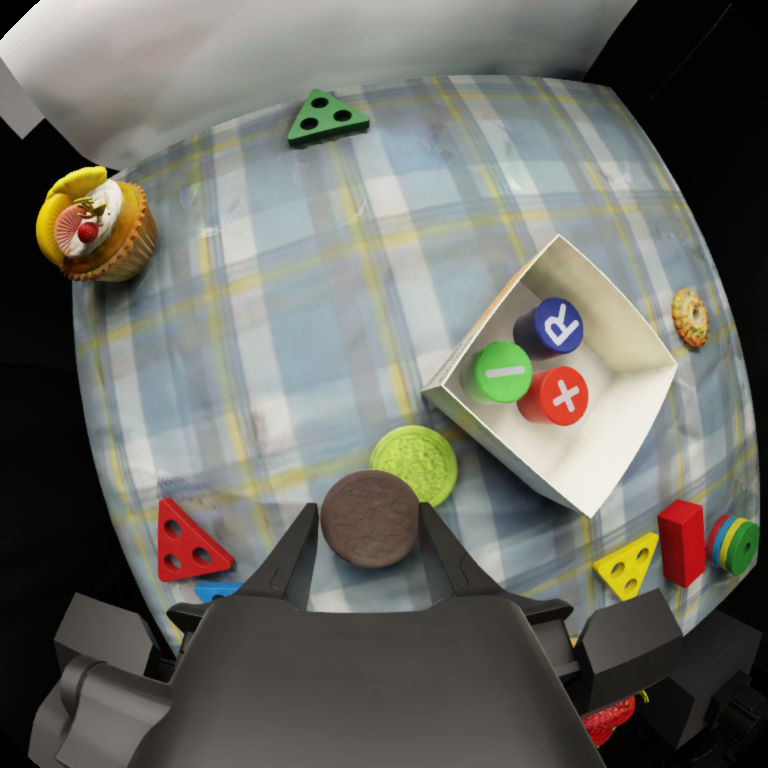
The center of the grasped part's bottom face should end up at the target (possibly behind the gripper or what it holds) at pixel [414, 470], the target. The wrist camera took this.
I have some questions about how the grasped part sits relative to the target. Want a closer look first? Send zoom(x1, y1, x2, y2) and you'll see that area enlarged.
zoom(250, 320, 560, 630)
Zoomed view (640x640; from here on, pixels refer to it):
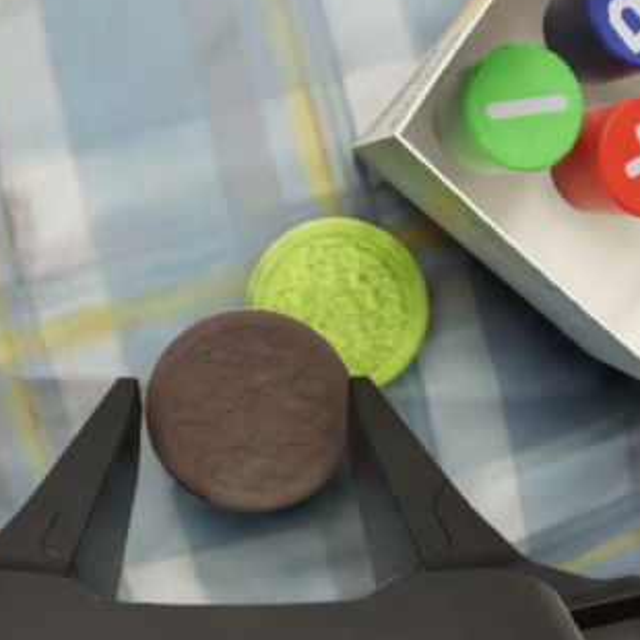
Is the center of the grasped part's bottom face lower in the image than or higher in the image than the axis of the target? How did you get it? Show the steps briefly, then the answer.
Leading end at (250, 408), target at (339, 311)
Gap along the axis ≈ 17.4 mm
Pushed straight on, it lands at (250, 386)
Its miss has a component of 74.5 px toward the bottom of the picture
Scale that way ≈ 4.01 px/mm
Offset = 74.5 / 4.01 = 18.6 mm
So: Lower
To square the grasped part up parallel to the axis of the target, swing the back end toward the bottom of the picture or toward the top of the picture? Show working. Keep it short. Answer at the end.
Leading end at (250, 408)
10 mm back along its center line: (250, 416)
If it were straight, that would be at (250, 422)
The difference has a component of 6.1 px toward the top of the picture
At about 4.52 px/mm, that's 6.1 / 4.52 = 1.3 mm
Its back end leans asin(1.3 / 10) = 7° that way, so its leading end points toward the bottom of the picture
So: Down
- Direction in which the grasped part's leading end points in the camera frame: [-0.04, 0.20, 0.98]
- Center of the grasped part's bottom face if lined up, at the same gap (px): (349, 325)
